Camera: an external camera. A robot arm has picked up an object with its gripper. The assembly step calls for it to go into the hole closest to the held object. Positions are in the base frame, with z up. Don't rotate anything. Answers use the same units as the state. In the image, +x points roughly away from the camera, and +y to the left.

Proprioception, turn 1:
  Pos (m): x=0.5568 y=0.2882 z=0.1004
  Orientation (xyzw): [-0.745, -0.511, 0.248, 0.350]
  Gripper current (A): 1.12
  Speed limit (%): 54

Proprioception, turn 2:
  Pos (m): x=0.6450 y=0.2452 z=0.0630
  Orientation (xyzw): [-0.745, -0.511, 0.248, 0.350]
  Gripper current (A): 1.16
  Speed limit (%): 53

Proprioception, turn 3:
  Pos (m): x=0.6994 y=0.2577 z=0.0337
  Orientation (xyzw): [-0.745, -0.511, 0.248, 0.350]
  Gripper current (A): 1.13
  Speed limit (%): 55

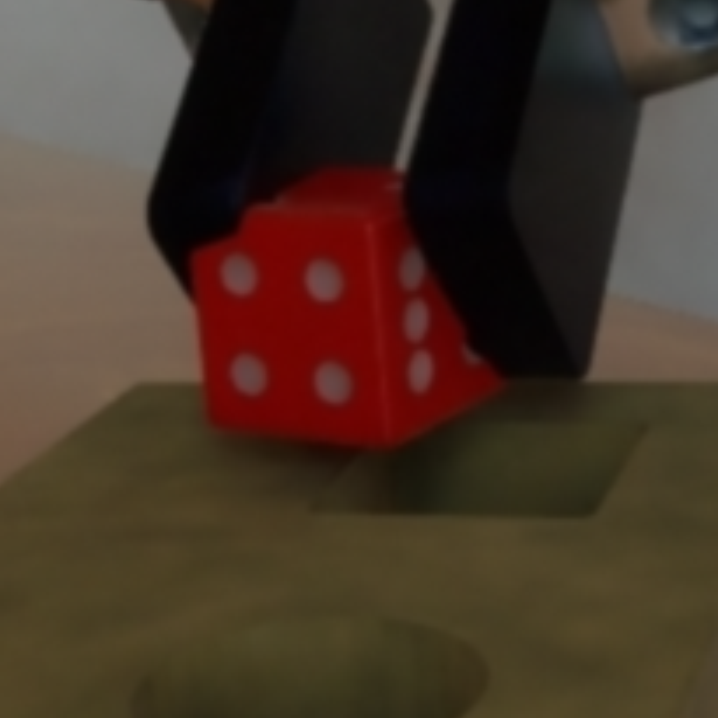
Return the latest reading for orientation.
[-0.745, -0.511, 0.248, 0.350]
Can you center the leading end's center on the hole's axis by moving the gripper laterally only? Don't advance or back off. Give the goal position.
x=0.6941 y=0.2496 z=0.0337
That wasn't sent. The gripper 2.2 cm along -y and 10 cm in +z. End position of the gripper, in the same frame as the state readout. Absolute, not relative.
x=0.6994 y=0.2357 z=0.1337
